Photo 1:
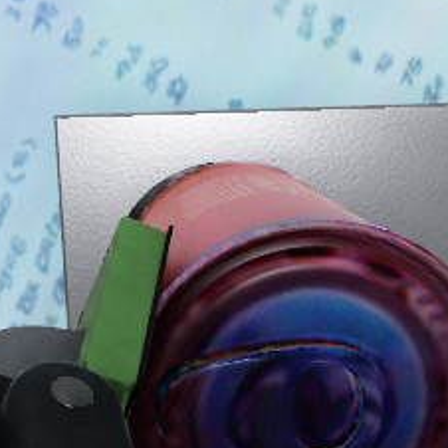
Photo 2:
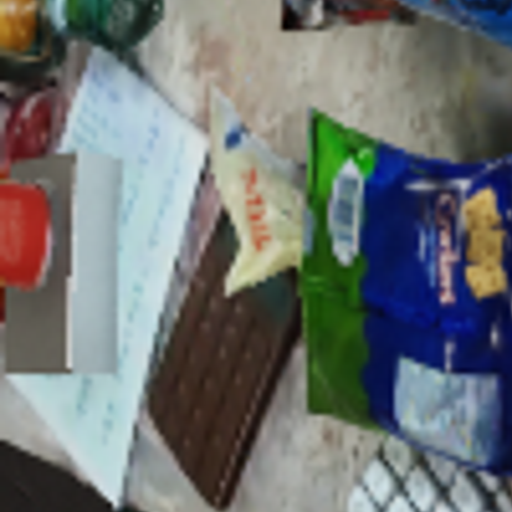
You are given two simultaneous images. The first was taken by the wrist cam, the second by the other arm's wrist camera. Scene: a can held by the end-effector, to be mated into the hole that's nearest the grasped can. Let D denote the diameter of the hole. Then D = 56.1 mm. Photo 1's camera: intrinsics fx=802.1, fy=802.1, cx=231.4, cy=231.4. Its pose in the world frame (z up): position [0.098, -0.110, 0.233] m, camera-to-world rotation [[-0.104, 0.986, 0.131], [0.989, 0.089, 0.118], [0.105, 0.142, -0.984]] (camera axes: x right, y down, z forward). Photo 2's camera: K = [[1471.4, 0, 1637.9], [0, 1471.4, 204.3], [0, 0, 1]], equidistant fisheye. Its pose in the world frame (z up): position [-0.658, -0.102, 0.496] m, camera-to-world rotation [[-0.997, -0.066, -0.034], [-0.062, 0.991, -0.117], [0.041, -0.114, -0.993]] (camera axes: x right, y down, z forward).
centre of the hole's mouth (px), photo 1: (224, 274)
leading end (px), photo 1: (238, 272)
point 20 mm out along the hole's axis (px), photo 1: (233, 291)
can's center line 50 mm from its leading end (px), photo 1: (272, 334)
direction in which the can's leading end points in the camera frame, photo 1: [-0.12, -0.17, 0.98]
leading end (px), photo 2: (32, 236)
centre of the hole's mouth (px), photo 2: (39, 232)
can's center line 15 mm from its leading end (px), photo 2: (10, 234)
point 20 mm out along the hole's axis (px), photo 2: (11, 228)
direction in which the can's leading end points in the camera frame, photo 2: [-0.01, 0.10, 0.99]
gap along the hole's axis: 0.56 cm
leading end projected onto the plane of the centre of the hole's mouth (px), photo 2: (40, 237)
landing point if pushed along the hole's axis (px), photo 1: (235, 268)
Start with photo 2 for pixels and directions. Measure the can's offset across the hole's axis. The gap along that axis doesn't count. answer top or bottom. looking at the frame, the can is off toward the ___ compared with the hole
bottom
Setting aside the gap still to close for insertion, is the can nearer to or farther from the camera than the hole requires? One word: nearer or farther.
nearer
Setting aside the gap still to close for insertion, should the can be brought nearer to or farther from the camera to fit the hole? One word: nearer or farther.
farther
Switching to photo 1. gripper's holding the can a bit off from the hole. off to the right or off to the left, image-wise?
to the right
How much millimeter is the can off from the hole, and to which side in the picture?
2.7 mm to the right
